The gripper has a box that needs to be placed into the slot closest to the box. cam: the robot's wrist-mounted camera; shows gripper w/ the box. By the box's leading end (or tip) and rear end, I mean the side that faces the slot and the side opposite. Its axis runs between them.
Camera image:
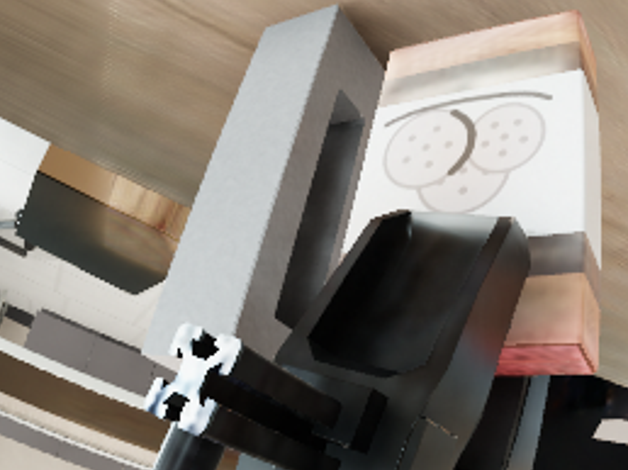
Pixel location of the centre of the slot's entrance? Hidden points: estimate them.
(325, 205)

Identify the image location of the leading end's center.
(376, 194)

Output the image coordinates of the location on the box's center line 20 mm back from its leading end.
(463, 183)

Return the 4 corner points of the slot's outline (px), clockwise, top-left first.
(339, 86), (365, 119), (310, 342), (273, 317)

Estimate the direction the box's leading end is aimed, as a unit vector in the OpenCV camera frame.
[-0.86, 0.12, 0.49]

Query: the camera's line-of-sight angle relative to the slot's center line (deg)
56

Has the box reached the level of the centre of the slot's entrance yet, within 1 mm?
no

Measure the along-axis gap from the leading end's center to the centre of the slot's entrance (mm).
34

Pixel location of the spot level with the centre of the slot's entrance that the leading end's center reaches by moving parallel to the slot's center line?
(255, 210)

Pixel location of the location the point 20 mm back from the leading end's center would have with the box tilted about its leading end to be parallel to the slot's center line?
(462, 182)

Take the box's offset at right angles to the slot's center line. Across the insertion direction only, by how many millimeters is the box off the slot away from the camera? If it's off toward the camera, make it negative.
-30 mm

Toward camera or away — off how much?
30 mm toward the camera.

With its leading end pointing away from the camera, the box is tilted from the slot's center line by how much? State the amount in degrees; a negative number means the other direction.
-1
